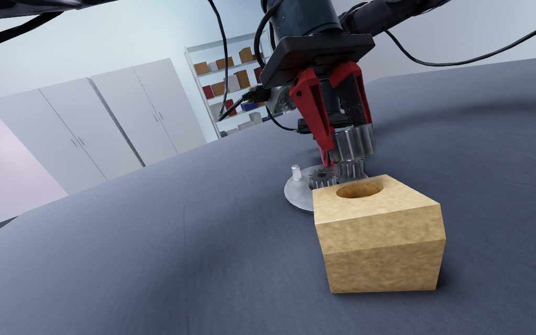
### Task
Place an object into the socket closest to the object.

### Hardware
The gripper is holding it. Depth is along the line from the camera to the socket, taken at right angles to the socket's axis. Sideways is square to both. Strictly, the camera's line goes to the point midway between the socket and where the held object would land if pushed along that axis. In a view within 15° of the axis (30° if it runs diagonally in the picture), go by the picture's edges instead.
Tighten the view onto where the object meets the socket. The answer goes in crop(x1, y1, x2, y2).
crop(310, 130, 430, 250)
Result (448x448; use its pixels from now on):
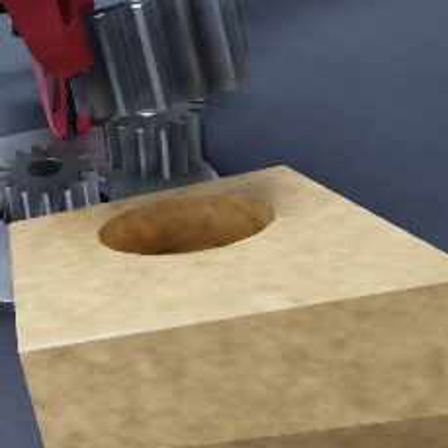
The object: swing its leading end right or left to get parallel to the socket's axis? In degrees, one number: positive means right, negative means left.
-0.7
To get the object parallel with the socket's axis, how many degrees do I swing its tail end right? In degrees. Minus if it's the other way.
0.7
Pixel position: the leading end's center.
(161, 94)
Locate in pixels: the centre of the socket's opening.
(181, 222)
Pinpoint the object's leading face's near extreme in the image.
(165, 109)
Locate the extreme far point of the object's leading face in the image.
(158, 82)
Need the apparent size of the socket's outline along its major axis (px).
178 px
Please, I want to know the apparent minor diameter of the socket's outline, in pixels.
56 px
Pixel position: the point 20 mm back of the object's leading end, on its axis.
(143, 20)
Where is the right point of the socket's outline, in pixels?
(274, 209)
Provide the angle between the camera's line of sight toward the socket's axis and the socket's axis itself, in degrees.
70.3 degrees
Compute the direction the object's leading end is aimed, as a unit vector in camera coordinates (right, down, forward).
[0.29, 0.95, 0.12]
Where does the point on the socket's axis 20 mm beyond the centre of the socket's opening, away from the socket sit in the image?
(165, 152)
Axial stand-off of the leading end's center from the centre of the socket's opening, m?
0.0358 m
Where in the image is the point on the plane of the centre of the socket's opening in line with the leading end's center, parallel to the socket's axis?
(191, 223)
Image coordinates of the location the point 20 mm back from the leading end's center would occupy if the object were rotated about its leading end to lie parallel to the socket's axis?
(144, 20)
